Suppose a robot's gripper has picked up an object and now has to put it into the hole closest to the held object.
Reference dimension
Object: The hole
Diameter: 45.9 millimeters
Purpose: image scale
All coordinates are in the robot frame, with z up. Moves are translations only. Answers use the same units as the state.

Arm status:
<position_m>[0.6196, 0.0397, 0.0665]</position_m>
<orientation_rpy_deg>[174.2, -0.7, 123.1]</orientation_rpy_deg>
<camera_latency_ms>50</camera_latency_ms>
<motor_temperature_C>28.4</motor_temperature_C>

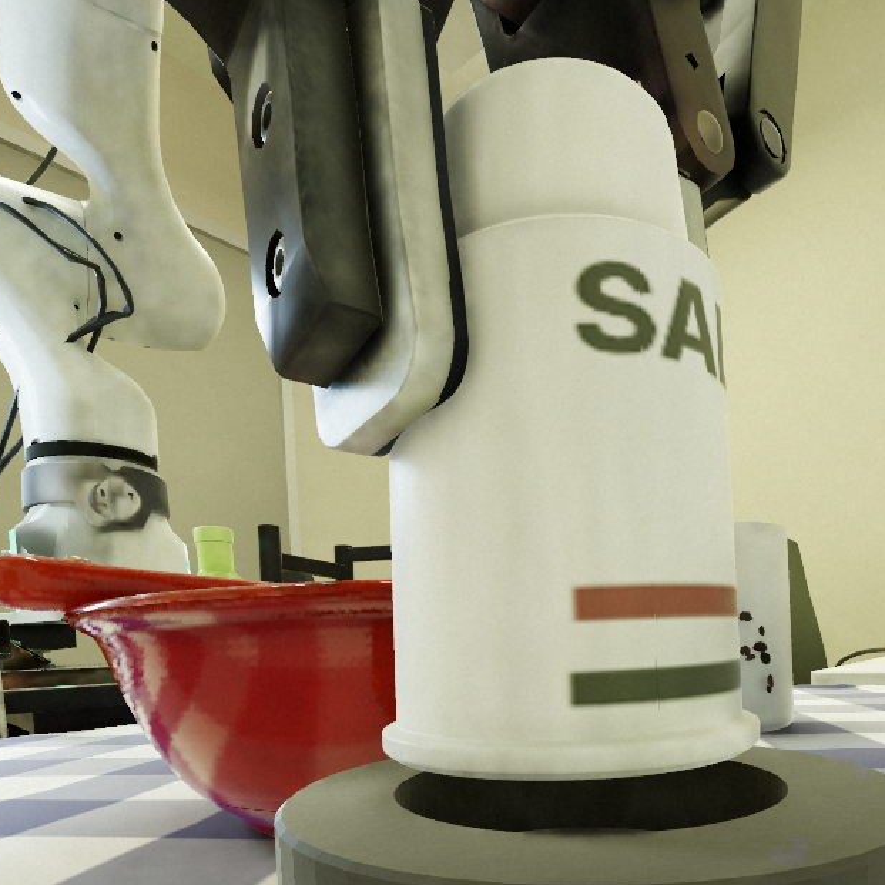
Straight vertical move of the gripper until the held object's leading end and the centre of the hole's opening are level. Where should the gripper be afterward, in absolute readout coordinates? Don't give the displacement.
[0.6196, 0.0397, 0.0623]
